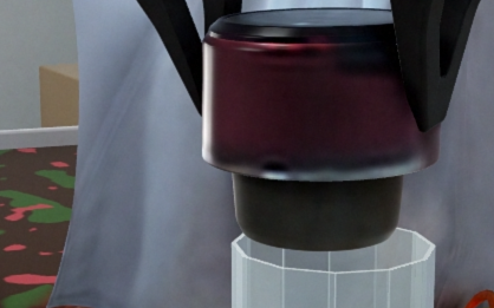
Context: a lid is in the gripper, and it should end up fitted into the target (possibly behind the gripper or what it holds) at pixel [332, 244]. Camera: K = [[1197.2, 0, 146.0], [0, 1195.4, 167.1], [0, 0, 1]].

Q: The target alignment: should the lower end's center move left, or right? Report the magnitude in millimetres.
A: 5.0 mm right
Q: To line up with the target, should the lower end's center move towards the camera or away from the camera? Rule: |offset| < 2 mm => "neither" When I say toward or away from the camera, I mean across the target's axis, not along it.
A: away
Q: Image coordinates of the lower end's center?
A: [316, 231]
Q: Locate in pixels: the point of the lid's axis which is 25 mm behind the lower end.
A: [317, 151]
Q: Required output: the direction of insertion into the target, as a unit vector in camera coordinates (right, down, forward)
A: [0.02, 0.98, 0.21]
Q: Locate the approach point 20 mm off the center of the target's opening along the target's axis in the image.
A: [333, 181]
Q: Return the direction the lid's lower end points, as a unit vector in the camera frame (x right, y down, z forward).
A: [0.02, 0.98, 0.21]
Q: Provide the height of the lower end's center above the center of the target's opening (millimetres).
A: 5.8
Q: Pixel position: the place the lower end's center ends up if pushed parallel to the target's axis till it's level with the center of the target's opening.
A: [316, 250]
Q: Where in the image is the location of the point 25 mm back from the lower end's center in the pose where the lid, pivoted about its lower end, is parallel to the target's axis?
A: [317, 150]
